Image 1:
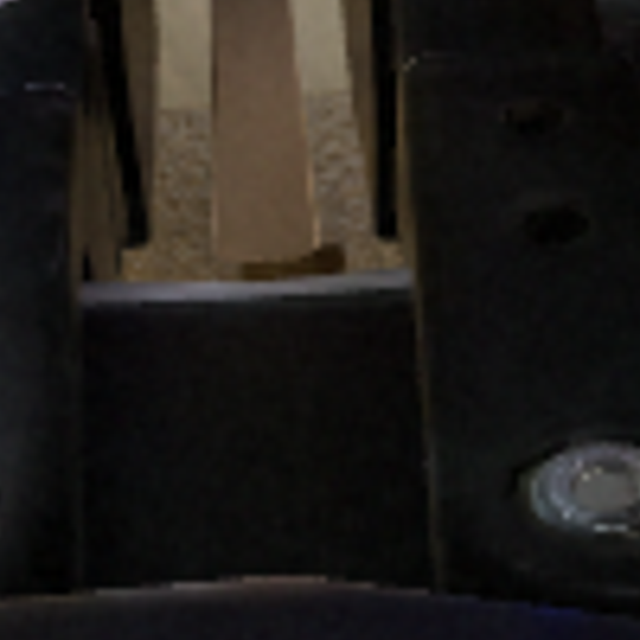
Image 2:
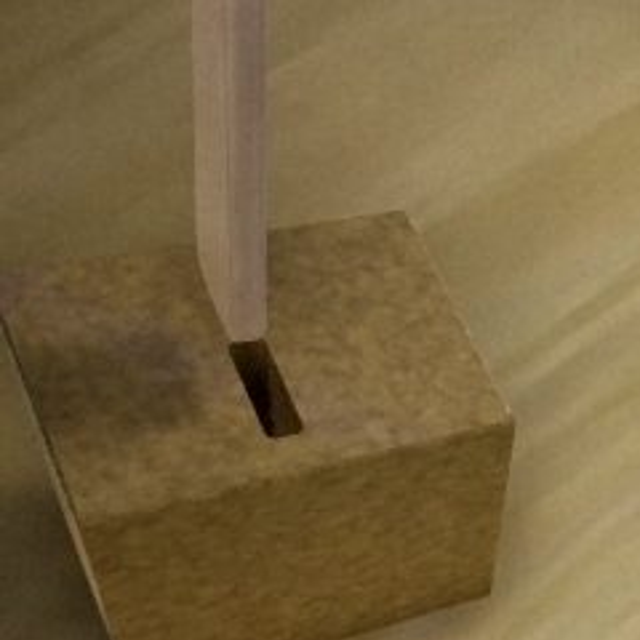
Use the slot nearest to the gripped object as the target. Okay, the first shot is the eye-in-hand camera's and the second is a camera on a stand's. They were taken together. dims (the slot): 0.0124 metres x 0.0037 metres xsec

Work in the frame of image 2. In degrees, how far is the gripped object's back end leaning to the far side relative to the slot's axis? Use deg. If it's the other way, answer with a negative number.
1
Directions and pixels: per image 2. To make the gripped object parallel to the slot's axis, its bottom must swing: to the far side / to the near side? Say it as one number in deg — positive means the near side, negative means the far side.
-1
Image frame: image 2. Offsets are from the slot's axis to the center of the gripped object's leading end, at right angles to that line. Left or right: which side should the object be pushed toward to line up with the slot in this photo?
right
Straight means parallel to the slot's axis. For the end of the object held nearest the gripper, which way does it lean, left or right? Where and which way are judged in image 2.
right
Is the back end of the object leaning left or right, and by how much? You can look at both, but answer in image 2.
Right, 4°
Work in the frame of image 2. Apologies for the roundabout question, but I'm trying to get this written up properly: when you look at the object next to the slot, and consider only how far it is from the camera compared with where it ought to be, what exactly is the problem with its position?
It's too far from the camera
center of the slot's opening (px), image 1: x=292, y=263
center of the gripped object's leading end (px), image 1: x=267, y=251
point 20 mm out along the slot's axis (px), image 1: x=289, y=198
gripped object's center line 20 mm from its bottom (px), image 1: x=261, y=170
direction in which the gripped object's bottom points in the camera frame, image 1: [0.09, 0.50, 0.86]
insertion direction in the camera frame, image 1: [0.09, 0.44, 0.90]
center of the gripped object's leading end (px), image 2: x=230, y=306
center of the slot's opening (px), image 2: x=265, y=387
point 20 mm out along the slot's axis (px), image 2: x=251, y=241
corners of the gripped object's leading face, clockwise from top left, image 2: x=196, y=264, x=230, y=261, x=265, y=348, x=231, y=353
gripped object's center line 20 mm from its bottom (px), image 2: x=229, y=138
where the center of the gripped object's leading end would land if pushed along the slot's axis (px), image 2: x=238, y=368
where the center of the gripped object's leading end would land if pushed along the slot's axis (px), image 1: x=269, y=278
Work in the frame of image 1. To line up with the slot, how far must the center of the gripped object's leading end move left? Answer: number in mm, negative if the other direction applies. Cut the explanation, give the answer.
-3
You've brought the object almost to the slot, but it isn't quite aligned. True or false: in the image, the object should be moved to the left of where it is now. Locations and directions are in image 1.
False
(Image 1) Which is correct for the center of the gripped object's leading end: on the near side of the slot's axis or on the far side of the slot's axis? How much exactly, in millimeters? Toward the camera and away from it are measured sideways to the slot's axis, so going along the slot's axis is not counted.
near side, 2 mm
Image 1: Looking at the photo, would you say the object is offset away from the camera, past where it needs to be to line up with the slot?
No
